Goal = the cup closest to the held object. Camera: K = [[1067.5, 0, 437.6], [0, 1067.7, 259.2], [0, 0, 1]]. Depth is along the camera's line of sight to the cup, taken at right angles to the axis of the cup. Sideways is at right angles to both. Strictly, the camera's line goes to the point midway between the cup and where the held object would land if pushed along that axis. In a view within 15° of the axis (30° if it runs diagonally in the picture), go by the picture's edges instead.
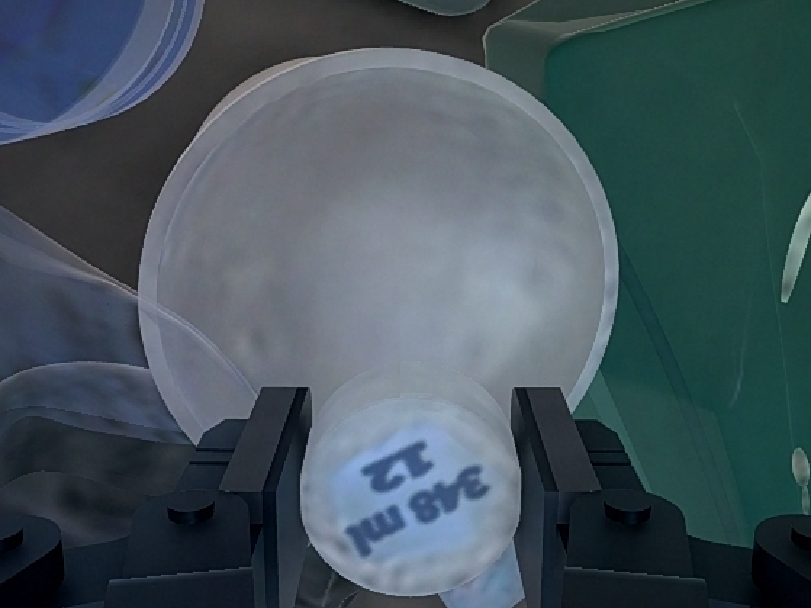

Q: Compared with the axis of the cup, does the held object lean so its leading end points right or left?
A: Right
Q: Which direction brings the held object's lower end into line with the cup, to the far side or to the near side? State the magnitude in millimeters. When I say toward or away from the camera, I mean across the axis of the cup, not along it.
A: 18.5 mm to the near side
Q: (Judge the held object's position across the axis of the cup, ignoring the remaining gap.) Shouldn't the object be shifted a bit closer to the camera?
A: Yes
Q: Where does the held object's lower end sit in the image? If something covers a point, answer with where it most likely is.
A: (410, 456)
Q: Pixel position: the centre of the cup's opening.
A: (391, 297)
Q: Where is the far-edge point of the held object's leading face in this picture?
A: (456, 539)
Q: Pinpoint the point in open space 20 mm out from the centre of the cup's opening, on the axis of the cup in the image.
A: (417, 337)
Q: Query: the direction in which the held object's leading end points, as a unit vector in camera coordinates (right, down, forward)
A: [-0.03, -0.27, 0.96]
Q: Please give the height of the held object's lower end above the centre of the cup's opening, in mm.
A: 13.5
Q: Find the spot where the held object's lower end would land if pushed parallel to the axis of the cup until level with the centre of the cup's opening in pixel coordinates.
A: (393, 421)
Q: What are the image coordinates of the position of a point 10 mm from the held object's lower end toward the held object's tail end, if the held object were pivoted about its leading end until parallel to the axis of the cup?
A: (425, 487)
